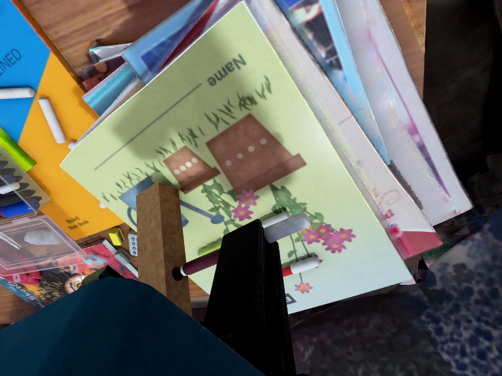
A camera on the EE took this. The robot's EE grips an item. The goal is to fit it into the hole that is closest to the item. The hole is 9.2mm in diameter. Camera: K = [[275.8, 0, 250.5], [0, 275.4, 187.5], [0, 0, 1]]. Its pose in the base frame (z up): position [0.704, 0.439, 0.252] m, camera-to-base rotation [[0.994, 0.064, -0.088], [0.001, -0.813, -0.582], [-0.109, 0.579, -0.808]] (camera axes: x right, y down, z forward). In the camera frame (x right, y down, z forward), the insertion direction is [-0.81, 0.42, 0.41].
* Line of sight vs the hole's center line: 45 degrees
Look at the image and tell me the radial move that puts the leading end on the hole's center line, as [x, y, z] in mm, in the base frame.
[-0.5, 0.7, 1.4]
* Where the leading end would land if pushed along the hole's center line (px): (179, 272)
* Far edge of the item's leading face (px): (185, 269)
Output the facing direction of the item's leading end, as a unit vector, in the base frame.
[-0.83, -0.55, 0.05]
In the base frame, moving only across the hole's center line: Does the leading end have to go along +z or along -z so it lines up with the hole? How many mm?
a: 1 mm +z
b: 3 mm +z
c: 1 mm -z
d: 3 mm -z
a
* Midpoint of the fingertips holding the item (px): (250, 240)
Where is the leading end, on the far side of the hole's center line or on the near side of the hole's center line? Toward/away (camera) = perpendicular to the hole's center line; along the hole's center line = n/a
Far side
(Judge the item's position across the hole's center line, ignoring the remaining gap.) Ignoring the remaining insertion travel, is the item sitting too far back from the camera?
Yes.
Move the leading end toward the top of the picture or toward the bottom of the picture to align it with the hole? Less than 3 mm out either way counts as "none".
none
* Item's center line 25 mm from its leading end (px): (214, 257)
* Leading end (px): (182, 271)
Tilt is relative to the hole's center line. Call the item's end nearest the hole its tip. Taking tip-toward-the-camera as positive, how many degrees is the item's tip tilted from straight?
4 degrees
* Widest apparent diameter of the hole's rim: 15 px
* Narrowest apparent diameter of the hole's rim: 11 px
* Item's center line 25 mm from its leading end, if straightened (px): (212, 258)
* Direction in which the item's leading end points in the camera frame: [-0.84, 0.42, 0.35]
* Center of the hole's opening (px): (177, 273)
